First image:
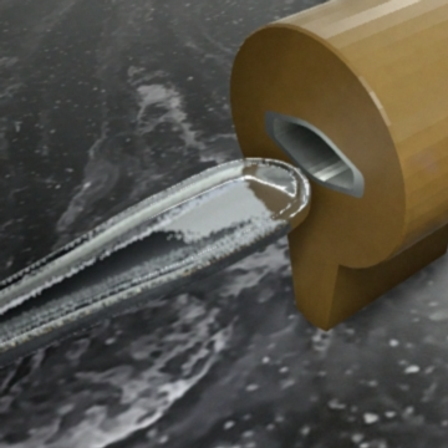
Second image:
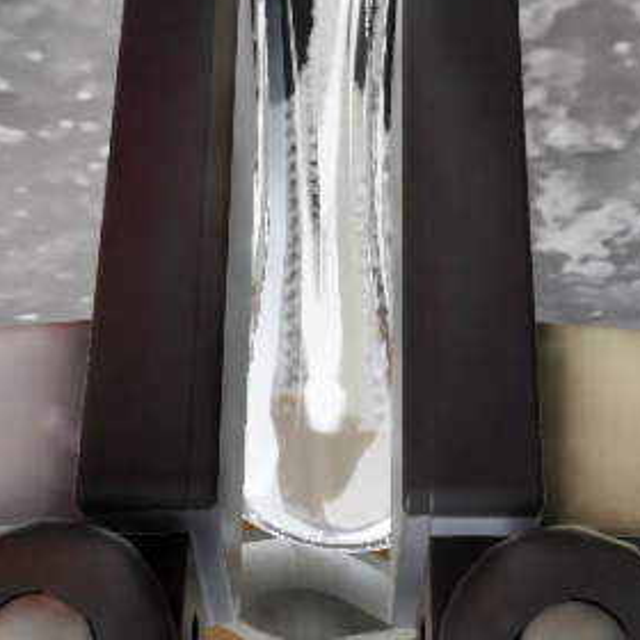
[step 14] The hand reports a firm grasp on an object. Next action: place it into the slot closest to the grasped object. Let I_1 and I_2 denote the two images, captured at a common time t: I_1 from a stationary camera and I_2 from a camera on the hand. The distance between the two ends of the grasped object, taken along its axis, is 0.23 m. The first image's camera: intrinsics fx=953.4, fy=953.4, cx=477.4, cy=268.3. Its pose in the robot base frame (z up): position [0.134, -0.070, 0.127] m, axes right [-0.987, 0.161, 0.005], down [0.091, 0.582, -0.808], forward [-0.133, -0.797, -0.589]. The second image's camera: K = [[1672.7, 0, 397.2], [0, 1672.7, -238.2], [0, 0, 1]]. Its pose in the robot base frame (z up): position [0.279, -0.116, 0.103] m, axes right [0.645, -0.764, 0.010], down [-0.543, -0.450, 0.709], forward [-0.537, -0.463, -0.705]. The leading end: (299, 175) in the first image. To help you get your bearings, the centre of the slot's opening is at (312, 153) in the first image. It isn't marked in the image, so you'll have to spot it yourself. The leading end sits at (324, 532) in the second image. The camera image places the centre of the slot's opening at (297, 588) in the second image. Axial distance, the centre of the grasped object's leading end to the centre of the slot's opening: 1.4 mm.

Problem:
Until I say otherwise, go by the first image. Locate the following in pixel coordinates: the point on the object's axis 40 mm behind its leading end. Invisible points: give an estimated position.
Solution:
(101, 272)
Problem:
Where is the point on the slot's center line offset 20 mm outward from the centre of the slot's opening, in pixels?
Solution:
(222, 198)
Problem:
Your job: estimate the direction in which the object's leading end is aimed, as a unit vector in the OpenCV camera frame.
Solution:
[0.67, -0.44, 0.60]
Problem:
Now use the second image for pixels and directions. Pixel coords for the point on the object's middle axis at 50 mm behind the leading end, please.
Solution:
(318, 291)
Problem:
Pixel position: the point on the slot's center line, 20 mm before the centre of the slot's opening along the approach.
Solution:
(286, 510)
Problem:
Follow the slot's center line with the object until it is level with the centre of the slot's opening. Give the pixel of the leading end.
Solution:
(324, 538)
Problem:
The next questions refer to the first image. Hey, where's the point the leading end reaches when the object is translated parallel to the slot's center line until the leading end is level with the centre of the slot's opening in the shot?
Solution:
(305, 172)
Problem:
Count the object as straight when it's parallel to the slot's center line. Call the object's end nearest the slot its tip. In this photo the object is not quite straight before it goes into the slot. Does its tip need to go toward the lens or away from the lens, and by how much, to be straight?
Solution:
Away from the lens, 1.6°
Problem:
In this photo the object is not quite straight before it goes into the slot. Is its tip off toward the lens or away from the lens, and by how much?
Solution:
Toward the lens, 1.6°
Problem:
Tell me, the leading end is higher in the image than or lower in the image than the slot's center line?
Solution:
lower
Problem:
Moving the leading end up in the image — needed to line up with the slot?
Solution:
yes
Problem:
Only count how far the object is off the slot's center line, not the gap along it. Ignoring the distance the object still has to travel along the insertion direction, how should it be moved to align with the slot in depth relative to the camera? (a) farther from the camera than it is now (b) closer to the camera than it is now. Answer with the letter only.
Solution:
b
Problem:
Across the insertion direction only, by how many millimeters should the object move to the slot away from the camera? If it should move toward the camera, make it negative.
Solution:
-4.9 mm
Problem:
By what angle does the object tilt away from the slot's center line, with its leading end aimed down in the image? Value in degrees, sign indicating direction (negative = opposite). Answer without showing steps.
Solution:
+0.6
